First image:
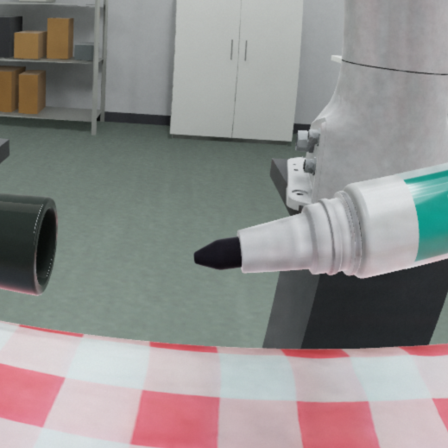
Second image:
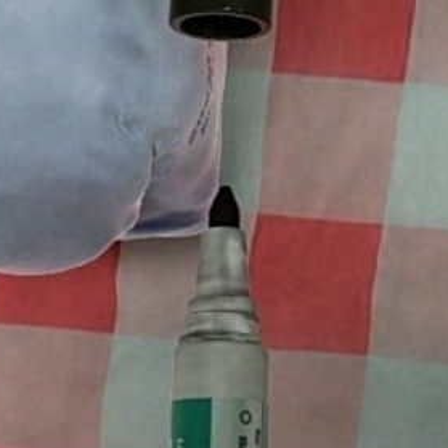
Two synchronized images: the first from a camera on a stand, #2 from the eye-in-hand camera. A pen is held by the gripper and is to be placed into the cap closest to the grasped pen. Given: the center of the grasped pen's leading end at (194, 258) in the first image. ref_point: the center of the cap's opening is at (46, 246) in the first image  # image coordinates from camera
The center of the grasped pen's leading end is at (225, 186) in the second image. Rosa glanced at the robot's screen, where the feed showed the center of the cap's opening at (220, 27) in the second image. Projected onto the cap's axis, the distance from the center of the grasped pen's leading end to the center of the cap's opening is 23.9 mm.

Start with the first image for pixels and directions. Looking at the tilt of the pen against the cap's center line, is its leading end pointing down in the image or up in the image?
down
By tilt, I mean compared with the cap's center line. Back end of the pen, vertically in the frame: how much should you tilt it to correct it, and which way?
12°, down
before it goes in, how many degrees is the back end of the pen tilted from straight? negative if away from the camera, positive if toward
+5°
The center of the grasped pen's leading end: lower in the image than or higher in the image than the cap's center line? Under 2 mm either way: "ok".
ok
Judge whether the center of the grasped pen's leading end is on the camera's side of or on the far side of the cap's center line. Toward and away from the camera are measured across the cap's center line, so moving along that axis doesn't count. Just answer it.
far side
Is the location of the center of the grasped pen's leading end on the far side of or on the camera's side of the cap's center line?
far side
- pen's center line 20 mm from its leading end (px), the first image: (314, 239)
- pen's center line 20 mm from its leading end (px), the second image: (222, 309)
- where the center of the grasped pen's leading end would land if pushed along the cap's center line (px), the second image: (232, 28)
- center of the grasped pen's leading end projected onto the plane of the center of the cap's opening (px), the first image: (49, 243)
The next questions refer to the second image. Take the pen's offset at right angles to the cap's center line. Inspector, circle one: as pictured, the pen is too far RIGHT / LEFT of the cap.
Right
